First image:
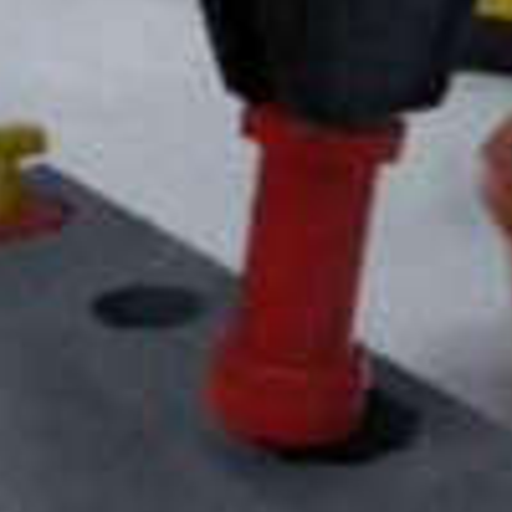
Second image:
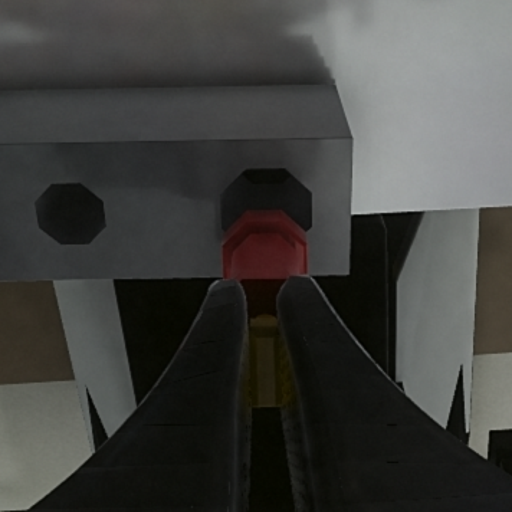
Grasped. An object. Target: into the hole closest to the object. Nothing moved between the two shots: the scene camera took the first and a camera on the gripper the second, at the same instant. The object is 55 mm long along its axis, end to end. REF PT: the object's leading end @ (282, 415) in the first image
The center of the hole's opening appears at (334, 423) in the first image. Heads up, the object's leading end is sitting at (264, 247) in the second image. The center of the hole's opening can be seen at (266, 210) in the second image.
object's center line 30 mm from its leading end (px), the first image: (316, 190)
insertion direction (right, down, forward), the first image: [-0.09, 0.93, 0.35]
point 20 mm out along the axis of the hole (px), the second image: (265, 253)
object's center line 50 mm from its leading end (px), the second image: (265, 356)
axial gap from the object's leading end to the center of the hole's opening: 3.4 mm
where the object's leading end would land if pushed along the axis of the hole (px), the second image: (265, 240)
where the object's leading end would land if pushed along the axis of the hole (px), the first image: (282, 439)
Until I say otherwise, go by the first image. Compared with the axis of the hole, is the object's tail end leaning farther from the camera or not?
yes
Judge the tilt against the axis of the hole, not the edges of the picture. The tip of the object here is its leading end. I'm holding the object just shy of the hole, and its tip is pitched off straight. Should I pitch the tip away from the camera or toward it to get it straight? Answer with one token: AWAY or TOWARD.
AWAY
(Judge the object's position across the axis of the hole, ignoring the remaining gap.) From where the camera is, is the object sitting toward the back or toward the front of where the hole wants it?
front
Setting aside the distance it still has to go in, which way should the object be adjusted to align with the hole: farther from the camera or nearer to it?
Farther
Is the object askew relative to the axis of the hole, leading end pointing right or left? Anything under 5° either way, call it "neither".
left
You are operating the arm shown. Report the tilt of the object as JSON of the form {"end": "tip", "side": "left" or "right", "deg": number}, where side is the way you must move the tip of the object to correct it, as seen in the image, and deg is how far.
{"end": "tip", "side": "right", "deg": 7}
